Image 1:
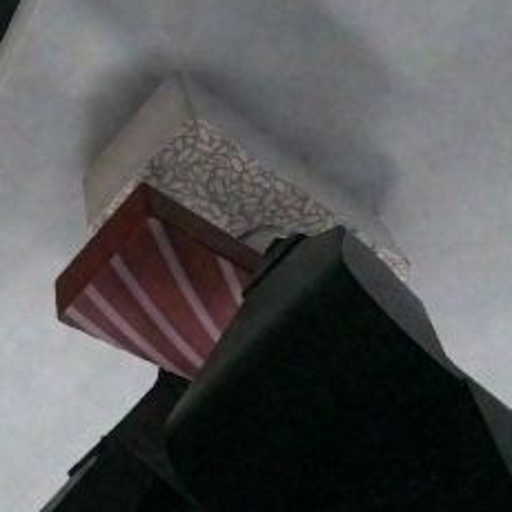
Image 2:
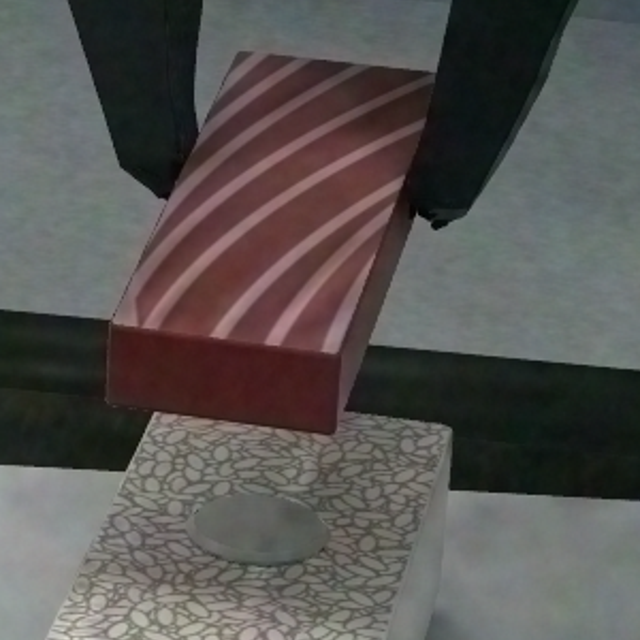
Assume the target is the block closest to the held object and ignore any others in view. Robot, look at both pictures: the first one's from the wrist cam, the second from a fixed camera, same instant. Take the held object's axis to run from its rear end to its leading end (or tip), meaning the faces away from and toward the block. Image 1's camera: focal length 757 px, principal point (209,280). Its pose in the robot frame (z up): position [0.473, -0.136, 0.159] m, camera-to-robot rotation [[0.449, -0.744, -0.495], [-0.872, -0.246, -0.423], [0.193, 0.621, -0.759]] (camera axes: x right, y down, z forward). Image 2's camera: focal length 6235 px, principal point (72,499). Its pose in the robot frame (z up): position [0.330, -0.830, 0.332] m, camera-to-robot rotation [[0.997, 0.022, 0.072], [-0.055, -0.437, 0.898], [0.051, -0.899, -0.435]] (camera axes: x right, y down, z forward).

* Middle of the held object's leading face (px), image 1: (258,321)
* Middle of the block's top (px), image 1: (263,258)
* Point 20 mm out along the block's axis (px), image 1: (287,317)
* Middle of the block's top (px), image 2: (258,523)
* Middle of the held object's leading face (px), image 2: (279,273)
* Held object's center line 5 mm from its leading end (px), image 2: (282,232)
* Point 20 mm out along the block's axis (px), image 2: (270,358)
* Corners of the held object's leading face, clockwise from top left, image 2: (230,125), (441,149), (334,438), (102,409)
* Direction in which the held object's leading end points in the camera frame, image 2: [-0.04, 0.89, 0.46]
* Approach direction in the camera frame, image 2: [-0.05, 0.90, 0.43]
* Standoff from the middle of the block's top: 25.9 mm
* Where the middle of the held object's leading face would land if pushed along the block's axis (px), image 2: (264,485)
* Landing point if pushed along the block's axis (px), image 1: (229,241)
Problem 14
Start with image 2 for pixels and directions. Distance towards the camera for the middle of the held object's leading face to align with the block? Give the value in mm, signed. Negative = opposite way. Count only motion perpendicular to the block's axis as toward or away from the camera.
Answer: 9.6
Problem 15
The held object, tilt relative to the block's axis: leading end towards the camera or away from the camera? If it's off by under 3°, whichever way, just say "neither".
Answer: neither
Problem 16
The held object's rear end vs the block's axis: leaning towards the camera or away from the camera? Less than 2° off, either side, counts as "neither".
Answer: neither
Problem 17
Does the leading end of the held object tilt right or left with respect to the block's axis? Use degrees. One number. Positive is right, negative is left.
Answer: 1
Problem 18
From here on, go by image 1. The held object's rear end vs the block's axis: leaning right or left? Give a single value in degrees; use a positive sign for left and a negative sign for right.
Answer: 0
